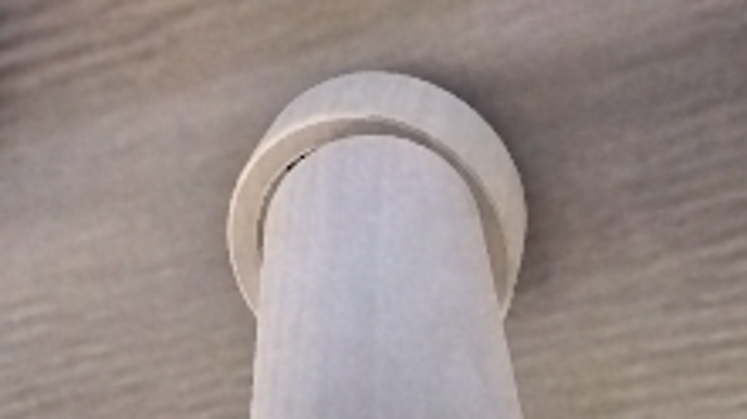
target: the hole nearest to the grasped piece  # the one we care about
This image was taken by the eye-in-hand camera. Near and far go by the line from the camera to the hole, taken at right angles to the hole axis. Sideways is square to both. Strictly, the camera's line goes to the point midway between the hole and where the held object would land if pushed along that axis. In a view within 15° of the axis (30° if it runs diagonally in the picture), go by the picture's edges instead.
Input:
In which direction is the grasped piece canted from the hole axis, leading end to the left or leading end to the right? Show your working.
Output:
Leading end at (372, 236)
30 mm back along its center line: (381, 373)
If it were straight, that would be at (318, 366)
The difference has a component of 61.2 px to the right
At about 8.73 px/mm, that's 61.2 / 8.73 = 7.0 mm
Its rear end leans asin(7.0 / 30) = 13° that way, so its leading end points to the left
=> Left

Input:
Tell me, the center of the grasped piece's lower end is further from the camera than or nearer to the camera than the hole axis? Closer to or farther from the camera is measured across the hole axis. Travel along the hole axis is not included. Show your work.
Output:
Leading end at (372, 236), hole at (365, 253)
Gap along the axis ≈ 5.3 mm
Pushed straight in, it lands at (380, 217)
Its miss has a component of 39.1 px nearer to the camera
Scale that way ≈ 6.3 px/mm
Offset = 39.1 / 6.3 = 6.2 mm
=> Nearer

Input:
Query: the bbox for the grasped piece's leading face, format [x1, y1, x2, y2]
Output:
[264, 134, 481, 335]

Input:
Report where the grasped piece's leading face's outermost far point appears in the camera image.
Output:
(335, 329)

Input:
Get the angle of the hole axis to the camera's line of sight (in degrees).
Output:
32
